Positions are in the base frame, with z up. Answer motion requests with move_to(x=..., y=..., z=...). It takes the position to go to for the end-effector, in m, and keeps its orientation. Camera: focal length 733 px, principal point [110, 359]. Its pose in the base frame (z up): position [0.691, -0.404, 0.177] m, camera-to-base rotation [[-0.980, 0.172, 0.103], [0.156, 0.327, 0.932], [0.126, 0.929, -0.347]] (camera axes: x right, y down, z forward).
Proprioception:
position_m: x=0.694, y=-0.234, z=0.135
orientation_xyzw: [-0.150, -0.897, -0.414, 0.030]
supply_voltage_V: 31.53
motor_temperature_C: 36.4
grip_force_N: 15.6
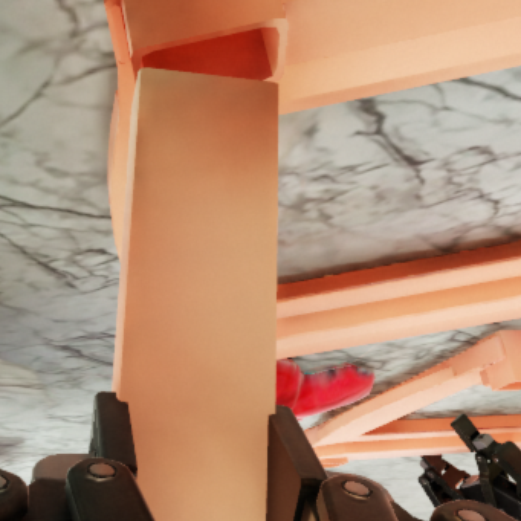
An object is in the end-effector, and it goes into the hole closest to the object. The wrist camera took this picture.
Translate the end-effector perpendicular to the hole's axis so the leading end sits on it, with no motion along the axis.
move_to(x=0.690, y=-0.234, z=0.135)
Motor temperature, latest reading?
36.4 C
